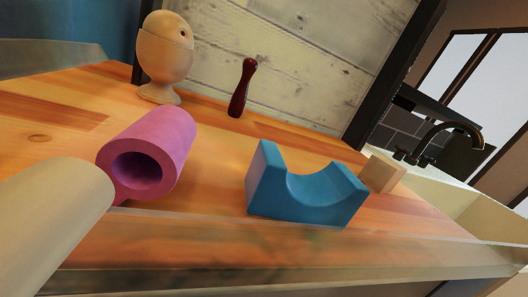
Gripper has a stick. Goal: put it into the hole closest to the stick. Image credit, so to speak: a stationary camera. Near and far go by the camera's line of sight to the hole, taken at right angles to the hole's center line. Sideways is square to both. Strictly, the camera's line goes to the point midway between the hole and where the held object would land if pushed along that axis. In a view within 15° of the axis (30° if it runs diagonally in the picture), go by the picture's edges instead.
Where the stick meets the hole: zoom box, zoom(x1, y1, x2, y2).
zoom(0, 20, 250, 270)
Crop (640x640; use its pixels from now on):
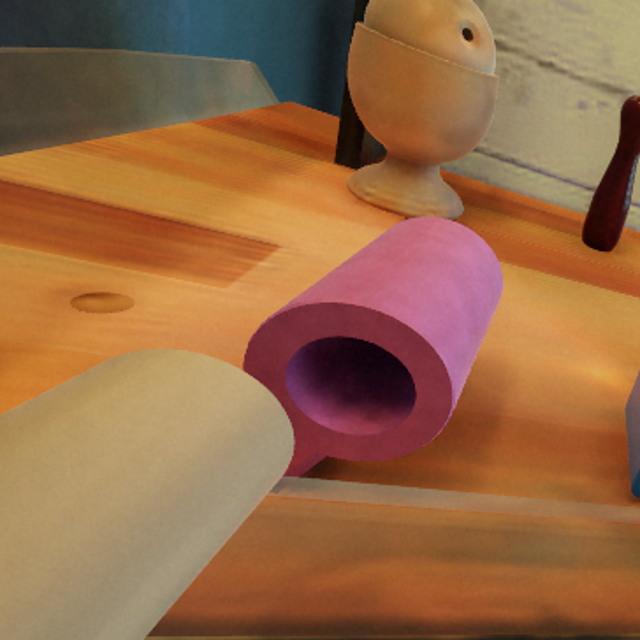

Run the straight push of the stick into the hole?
Not yet. Swing the stick's rear end 2° right and 2° away from the camera, pivoting on its leading end. Shift the stick 8.3 mm right and 8.9 mm away from the camera. Then push it straight in.

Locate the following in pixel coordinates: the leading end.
[194, 427]

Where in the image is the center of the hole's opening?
[352, 388]

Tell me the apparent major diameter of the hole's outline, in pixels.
133

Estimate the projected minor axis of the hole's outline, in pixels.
95

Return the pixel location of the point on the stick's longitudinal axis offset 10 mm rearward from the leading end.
[80, 517]

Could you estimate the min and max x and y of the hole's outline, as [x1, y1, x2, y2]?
[285, 336, 415, 434]

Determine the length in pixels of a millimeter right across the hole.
8.0

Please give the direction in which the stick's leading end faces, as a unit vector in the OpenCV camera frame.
[-0.15, -0.39, 0.91]

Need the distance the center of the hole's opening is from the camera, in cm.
8.1 cm

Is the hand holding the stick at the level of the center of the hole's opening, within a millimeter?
No

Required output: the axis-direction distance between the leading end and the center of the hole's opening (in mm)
24.4

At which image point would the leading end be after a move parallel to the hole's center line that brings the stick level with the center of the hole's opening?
[332, 307]
